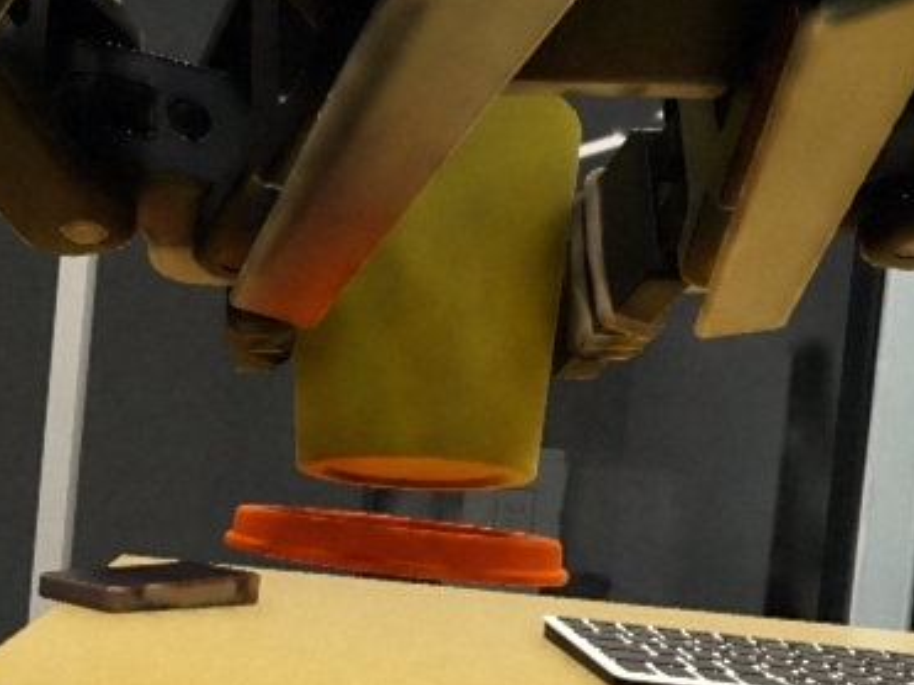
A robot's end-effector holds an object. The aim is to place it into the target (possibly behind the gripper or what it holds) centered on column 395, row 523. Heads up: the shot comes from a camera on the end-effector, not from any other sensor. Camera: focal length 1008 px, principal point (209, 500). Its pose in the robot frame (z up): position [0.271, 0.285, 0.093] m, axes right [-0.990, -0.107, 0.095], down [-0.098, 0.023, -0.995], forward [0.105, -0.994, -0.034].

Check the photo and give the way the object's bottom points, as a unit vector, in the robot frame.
[-0.03, 0.14, -0.99]
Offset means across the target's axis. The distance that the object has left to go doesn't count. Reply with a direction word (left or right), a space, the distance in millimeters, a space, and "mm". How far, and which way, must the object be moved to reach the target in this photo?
left 2 mm
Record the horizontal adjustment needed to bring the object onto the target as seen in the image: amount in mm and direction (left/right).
2 mm left
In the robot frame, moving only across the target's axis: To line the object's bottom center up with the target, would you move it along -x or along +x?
+x
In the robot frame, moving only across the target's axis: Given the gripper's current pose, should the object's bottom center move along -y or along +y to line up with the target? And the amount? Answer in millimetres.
Can't tell exactly from this view: probably between 4 mm -y and 14 mm +y. A closer look or another angle would help.
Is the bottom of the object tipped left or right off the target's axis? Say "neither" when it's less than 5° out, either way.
neither
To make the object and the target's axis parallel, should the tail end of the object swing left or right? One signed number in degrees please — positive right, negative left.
3
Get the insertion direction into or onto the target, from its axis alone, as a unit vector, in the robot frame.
[0.00, 0.00, -1.00]
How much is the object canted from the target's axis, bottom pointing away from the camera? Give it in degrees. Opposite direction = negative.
-8
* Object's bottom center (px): (412, 475)
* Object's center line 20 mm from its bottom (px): (420, 349)
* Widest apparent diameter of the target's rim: 257 px
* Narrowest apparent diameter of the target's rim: 10 px
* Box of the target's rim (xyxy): [271, 509, 527, 538]
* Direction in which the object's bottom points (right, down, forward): [-0.08, 0.99, -0.11]
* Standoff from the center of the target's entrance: 8 mm
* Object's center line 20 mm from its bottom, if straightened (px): (426, 346)
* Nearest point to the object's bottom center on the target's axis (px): (400, 474)
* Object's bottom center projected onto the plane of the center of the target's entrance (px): (407, 524)
